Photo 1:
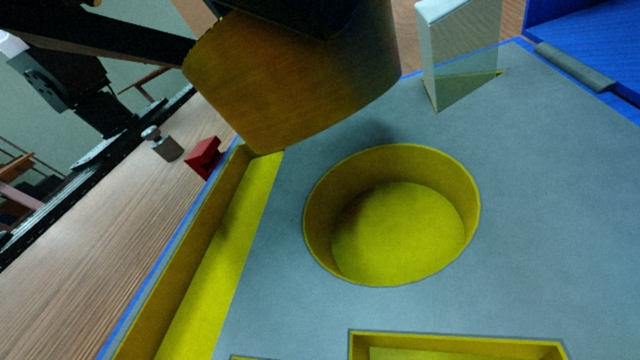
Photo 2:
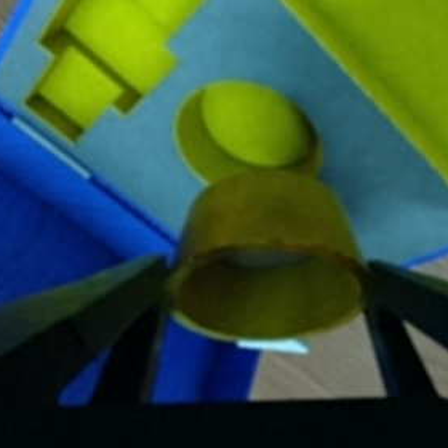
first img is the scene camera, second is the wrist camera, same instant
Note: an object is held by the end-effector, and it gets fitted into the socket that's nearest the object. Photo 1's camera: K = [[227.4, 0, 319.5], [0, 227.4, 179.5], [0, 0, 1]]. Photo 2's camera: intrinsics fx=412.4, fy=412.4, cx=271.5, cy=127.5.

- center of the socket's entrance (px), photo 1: x=377, y=198
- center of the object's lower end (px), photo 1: x=323, y=112
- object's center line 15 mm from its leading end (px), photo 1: x=299, y=65
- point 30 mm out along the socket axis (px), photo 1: x=350, y=129
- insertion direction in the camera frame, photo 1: [0.40, 0.66, 0.63]
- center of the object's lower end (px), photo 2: x=266, y=221
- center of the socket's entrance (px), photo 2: x=246, y=149
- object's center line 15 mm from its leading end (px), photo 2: x=267, y=264
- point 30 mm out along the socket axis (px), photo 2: x=220, y=205
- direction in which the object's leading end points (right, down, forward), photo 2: [-0.03, -0.67, 0.75]
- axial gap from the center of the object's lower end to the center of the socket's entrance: 31 mm
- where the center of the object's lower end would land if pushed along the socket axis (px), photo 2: x=285, y=160
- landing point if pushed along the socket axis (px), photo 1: x=353, y=176
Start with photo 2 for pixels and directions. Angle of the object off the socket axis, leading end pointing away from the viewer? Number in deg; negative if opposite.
-1
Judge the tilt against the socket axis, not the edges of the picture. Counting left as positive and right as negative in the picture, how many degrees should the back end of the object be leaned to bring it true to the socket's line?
16°
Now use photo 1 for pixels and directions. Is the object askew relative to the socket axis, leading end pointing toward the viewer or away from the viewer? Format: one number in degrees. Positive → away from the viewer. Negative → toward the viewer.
-16
